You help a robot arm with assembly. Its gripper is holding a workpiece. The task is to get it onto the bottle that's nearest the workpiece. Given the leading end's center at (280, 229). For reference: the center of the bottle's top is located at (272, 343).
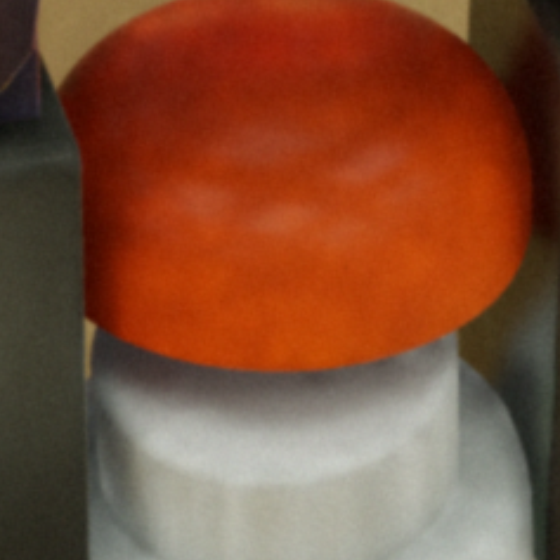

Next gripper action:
Swing the workpiece's tail end 2 degrees left and 9 degrees to the near side, pivoting on its leading end. Move the workpiece 1 mm left and 5 mm to the near side. Then push it straight on.
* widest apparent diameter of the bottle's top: 364 px
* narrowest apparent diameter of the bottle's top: 258 px
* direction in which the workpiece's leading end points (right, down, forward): [0.01, 0.74, 0.67]
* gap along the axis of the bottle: 5 mm
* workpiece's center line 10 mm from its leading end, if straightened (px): (274, 104)
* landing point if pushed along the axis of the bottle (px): (283, 285)
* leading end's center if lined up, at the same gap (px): (269, 287)
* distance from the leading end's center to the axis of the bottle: 5 mm
